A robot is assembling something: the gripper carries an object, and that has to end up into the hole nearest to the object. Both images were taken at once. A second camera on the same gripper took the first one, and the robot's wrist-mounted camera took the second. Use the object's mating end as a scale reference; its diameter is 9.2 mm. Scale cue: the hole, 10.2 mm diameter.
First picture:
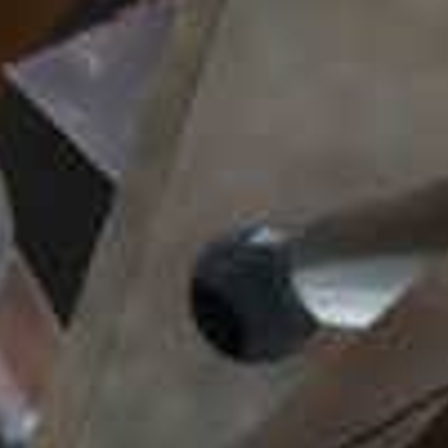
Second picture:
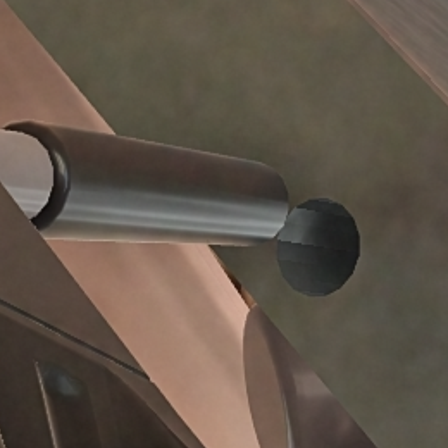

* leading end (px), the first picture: [344, 268]
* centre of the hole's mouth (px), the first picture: [256, 295]
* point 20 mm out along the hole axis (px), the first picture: [322, 250]
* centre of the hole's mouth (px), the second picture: [317, 247]
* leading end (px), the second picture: [258, 204]
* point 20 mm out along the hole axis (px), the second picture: [205, 229]
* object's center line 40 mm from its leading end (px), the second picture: [38, 180]
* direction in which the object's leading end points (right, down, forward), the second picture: [0.51, 0.04, 0.86]
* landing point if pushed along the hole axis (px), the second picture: [329, 217]
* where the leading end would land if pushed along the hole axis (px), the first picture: [299, 295]

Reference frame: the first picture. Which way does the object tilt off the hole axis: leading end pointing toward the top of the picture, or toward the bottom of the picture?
up

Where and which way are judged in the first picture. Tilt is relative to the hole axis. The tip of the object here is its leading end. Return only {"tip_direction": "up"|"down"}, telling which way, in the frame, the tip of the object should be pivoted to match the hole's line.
{"tip_direction": "down"}
